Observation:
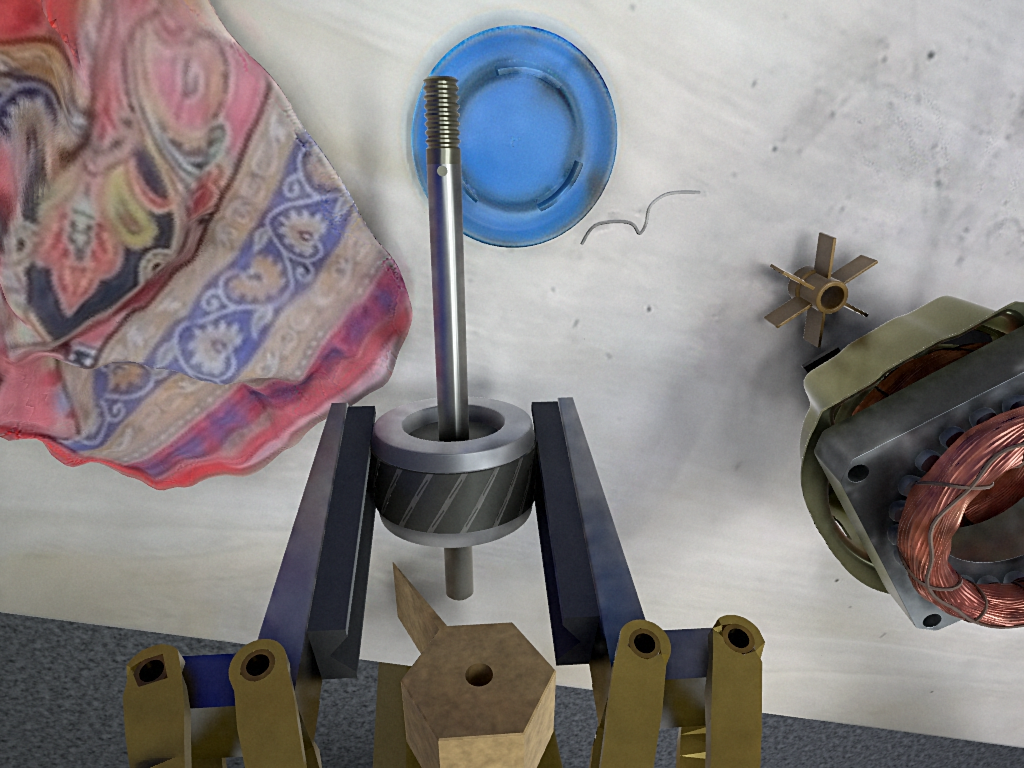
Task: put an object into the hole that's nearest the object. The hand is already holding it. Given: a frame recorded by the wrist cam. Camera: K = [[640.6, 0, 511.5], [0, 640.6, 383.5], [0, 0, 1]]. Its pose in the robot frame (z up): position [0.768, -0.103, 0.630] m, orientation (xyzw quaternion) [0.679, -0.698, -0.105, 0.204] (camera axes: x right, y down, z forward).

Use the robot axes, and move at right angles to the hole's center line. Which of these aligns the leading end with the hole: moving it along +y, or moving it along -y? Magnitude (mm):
5.1 mm -y
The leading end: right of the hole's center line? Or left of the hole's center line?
left
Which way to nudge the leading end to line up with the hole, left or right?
right
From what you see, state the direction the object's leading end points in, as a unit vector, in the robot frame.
[-0.99, 0.01, 0.13]
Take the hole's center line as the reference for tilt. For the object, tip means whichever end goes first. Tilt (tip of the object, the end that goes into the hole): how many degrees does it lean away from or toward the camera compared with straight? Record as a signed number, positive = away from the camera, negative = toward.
-7.5°
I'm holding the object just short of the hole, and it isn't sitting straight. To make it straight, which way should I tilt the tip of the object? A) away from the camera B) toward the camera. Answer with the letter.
A
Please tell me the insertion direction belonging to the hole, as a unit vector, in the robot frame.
[-1.00, 0.00, 0.00]
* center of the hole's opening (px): (479, 674)
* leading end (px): (459, 593)
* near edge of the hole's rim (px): (479, 686)
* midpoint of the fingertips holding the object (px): (454, 425)
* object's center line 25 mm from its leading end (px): (457, 518)
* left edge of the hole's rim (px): (465, 675)
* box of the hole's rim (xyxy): [465, 663, 492, 686]
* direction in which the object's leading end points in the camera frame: [0.01, 0.95, 0.30]
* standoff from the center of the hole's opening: 34.7 mm
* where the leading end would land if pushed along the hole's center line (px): (463, 676)
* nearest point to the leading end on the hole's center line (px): (477, 591)
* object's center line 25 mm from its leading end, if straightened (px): (457, 524)
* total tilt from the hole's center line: 7.5°
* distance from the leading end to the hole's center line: 5.1 mm
